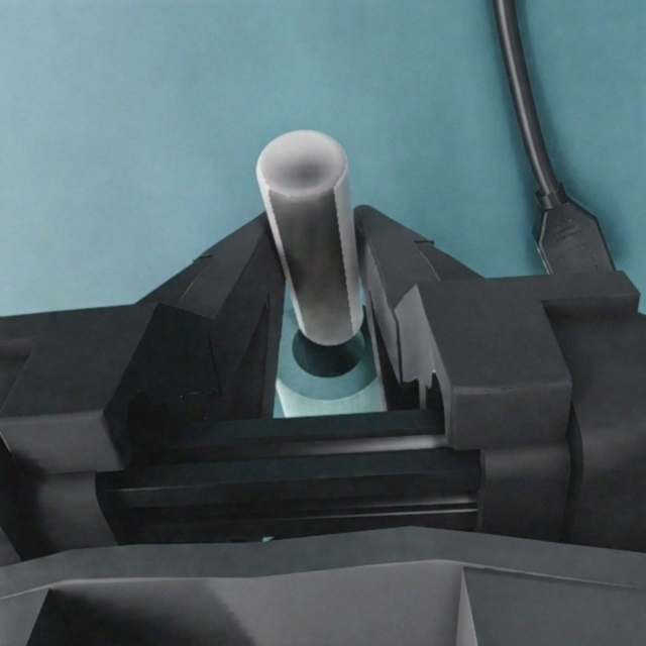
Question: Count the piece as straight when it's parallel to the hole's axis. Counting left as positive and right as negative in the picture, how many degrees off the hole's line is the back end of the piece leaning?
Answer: 2°
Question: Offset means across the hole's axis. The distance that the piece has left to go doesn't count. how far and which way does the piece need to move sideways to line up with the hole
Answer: 1.5 mm left
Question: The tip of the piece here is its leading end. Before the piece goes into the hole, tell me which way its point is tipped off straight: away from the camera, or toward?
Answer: Away
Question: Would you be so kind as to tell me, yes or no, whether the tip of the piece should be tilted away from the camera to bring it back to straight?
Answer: No
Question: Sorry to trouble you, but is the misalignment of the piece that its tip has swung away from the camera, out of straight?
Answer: Yes
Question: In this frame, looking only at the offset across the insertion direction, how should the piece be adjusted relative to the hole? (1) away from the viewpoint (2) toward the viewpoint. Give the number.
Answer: 2
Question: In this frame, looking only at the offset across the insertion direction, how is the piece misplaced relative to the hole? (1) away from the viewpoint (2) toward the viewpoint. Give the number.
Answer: 1
